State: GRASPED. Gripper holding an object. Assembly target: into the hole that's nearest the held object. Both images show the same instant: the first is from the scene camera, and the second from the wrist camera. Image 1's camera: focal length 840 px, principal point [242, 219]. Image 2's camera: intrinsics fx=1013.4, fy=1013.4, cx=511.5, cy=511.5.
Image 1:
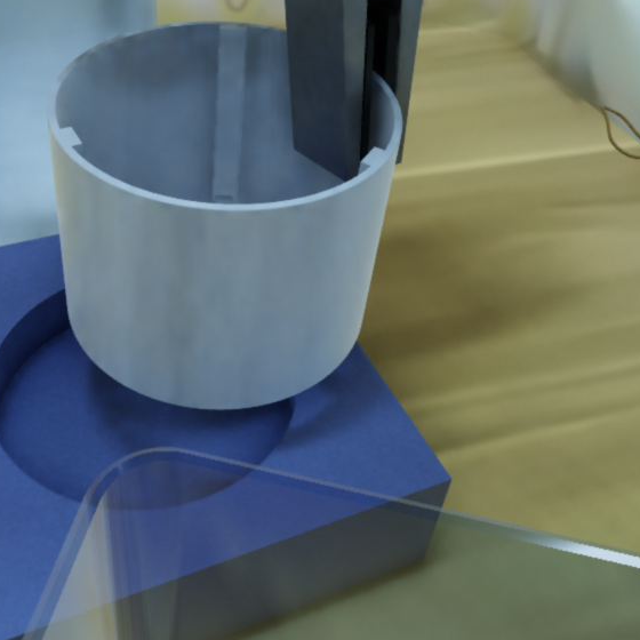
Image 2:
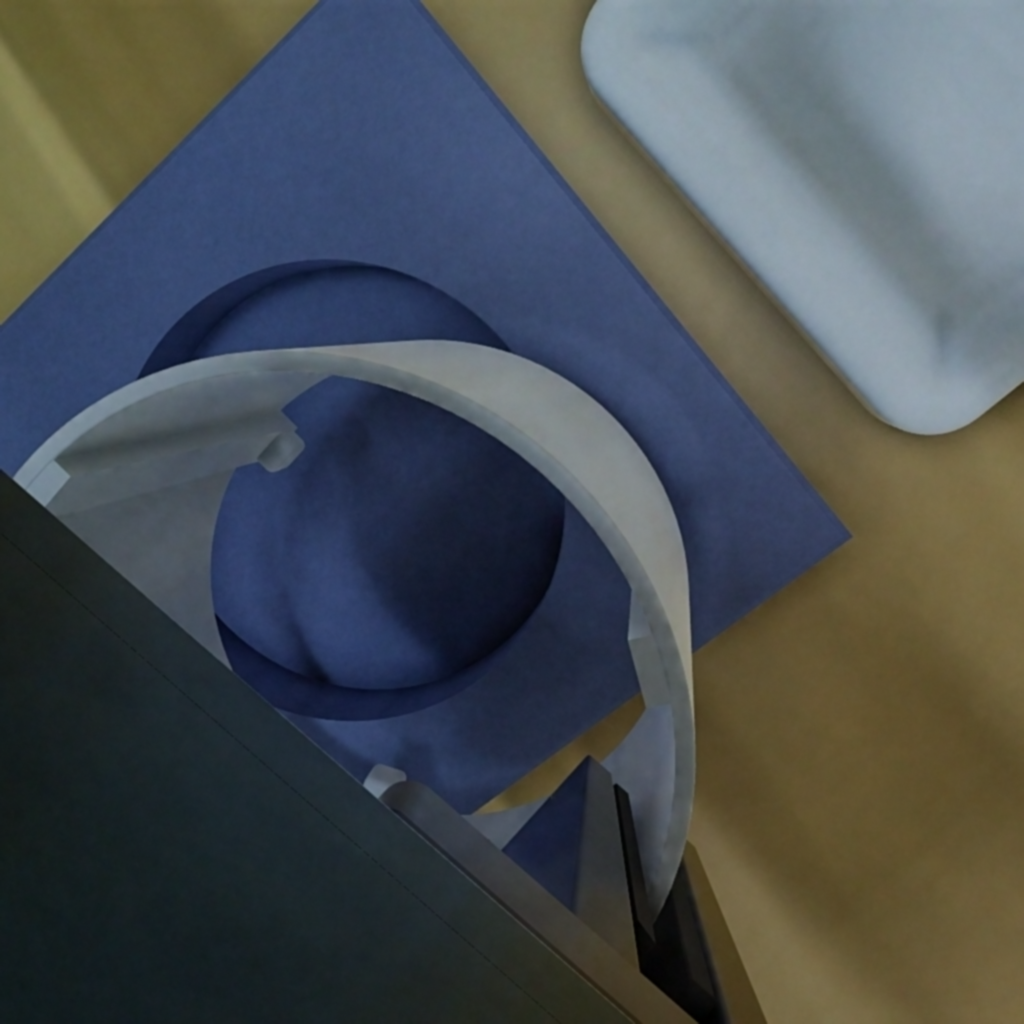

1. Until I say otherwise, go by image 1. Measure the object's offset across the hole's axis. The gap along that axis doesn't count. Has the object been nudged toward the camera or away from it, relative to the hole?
Away from it

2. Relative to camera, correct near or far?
Near

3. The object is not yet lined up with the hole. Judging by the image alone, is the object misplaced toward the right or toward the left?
Toward the right

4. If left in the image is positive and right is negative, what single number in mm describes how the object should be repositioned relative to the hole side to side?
+19.7 mm

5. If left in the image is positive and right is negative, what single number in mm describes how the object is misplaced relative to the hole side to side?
-19.7 mm
